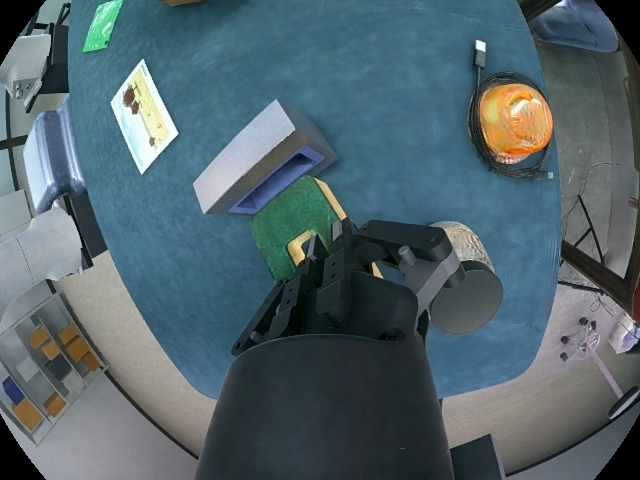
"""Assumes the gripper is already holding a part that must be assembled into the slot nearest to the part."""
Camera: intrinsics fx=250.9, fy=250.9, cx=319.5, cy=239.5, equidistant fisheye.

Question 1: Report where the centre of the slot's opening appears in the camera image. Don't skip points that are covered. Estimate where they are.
(275, 184)
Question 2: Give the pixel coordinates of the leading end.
(284, 200)
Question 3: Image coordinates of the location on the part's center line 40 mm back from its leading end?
(305, 240)
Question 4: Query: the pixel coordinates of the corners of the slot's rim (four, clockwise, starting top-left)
(235, 207), (298, 152), (317, 162), (258, 209)
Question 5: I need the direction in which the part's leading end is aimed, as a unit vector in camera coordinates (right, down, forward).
[-0.48, -0.85, 0.22]
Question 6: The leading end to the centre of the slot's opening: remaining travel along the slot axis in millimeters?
15 mm
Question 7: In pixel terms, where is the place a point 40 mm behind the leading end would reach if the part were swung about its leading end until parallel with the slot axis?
(305, 240)
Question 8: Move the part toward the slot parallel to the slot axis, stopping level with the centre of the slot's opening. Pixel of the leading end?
(277, 186)
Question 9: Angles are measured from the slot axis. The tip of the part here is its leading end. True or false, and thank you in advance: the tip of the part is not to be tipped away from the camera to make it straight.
True
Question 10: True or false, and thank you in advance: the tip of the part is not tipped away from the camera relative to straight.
False
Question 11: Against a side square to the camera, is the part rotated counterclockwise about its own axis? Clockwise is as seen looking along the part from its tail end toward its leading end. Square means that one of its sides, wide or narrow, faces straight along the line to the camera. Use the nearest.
Yes
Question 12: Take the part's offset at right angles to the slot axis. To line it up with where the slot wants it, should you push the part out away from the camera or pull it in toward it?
Pull in
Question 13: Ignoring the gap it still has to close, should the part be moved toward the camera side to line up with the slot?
Yes
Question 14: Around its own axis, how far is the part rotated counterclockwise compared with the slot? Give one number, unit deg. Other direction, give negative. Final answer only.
-2
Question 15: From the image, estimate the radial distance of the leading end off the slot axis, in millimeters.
5 mm
